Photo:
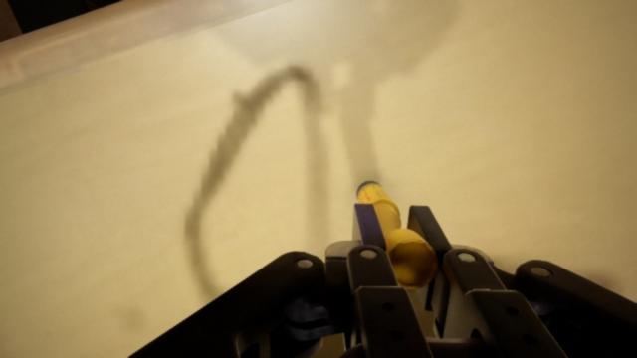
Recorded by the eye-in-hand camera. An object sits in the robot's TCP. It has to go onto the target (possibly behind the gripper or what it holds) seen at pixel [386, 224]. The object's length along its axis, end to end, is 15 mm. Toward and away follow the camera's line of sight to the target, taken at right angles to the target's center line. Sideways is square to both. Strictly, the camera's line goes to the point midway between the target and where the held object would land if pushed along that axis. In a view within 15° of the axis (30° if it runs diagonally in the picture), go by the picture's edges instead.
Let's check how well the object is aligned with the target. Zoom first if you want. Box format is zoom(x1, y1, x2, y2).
zoom(340, 190, 440, 290)
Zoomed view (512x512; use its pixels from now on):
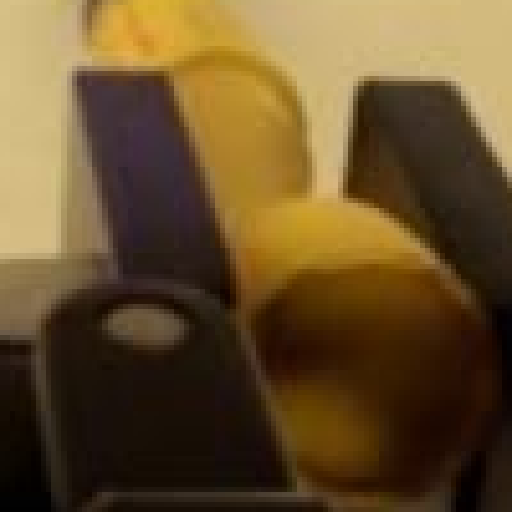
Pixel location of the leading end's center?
(318, 312)
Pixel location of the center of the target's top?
(237, 175)
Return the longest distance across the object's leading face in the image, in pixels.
242
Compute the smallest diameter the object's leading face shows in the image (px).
232
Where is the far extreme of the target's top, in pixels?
(273, 239)
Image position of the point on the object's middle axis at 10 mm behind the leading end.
(351, 355)
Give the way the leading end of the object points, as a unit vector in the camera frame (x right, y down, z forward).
[-0.01, -0.09, 1.00]
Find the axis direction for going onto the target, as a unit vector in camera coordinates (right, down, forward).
[0.02, -0.15, 0.99]
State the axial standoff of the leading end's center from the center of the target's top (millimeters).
28.7
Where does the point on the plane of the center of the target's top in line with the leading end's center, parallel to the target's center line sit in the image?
(253, 197)
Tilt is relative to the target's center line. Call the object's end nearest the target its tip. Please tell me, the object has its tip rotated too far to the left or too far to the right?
Too far to the left.
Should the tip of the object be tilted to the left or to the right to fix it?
The tip should be tilted to the right.
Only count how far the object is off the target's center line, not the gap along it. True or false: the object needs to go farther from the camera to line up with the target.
False
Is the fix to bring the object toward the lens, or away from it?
Toward the lens, 2.1 mm.
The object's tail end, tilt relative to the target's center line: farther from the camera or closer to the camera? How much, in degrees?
2 degrees closer
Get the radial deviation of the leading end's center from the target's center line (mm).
2.1
